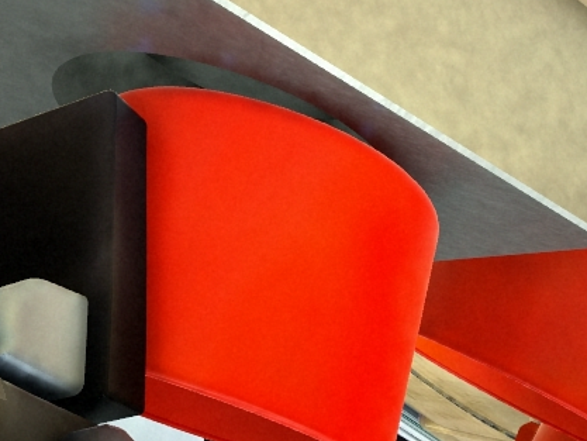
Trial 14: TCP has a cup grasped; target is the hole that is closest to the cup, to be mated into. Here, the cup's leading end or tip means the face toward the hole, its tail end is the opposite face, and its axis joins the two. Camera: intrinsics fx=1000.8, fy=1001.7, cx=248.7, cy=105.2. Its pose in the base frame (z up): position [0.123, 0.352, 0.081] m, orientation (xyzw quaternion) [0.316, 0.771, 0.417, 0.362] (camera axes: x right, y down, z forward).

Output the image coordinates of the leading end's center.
x=265, y=168

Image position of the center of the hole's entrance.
x=220, y=145

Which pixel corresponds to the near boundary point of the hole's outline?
x=239, y=73

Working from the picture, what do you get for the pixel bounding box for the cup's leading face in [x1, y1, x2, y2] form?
[101, 79, 439, 239]

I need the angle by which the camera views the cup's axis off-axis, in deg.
70°

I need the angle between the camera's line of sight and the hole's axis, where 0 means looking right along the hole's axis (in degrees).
70°

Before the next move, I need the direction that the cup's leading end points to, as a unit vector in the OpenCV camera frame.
[0.30, -0.87, 0.39]

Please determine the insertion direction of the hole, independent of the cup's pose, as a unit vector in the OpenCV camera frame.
[0.29, -0.87, 0.39]

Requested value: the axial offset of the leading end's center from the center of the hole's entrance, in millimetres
3.5 mm

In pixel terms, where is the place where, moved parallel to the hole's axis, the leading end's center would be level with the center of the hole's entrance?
x=273, y=146

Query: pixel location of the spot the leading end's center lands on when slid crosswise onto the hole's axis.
x=213, y=166

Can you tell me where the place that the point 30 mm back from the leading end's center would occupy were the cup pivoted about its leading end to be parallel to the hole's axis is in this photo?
x=199, y=375

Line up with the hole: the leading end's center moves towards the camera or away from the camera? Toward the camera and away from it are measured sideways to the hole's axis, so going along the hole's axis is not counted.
away

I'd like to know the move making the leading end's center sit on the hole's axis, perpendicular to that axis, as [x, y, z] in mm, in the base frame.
[9.2, -3.5, 0.0]

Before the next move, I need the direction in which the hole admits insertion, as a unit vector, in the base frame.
[0.00, 0.00, -1.00]

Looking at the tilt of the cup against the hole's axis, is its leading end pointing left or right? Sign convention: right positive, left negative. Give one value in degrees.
1

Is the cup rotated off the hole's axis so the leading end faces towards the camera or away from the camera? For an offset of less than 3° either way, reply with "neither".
neither

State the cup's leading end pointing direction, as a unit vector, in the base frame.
[-0.01, 0.01, -1.00]

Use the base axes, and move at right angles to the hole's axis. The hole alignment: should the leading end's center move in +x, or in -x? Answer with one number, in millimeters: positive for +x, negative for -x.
9.2
